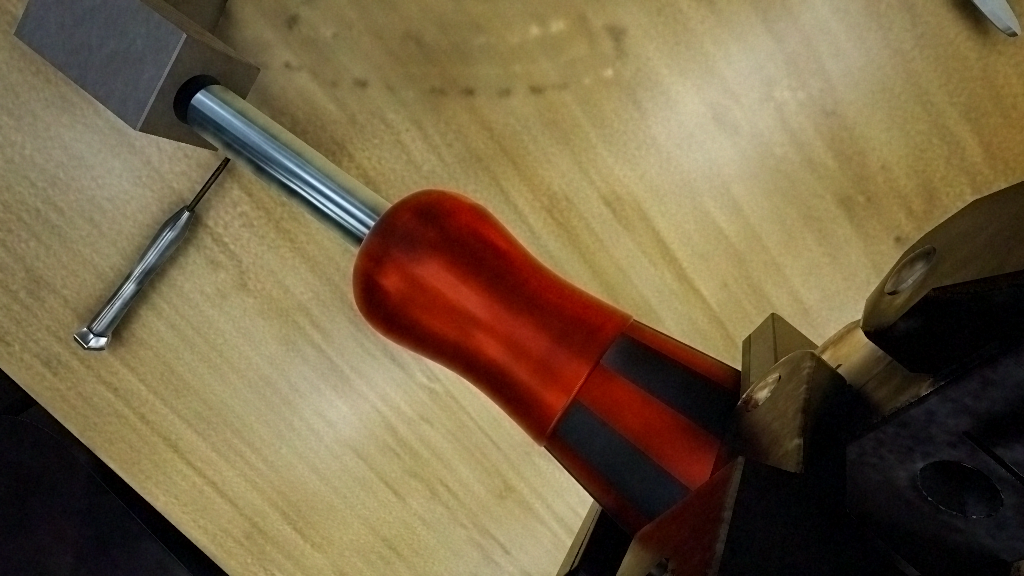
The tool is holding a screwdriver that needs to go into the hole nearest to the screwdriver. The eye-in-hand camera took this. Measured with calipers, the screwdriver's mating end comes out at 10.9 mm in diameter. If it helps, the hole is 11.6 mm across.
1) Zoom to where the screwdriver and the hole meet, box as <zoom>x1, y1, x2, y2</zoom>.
<zoom>90, 0, 360, 270</zoom>
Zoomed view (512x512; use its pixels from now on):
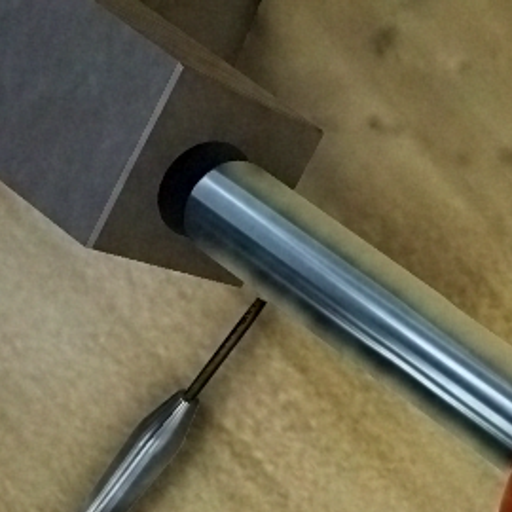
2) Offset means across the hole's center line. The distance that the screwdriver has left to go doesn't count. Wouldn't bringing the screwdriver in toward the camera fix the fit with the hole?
No
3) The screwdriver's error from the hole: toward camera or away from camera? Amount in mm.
Toward camera, 2.2 mm.
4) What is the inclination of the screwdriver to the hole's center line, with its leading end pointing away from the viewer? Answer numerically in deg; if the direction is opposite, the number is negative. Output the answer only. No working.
1
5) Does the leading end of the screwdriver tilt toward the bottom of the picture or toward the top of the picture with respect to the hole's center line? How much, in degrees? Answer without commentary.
down, 1°
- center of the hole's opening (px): x=206, y=190
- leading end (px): x=227, y=206
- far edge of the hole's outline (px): x=239, y=214
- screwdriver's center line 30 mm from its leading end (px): x=432, y=353
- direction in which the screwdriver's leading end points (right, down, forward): [-0.80, -0.56, 0.23]
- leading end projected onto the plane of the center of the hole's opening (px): x=193, y=181
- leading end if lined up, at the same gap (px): x=240, y=215
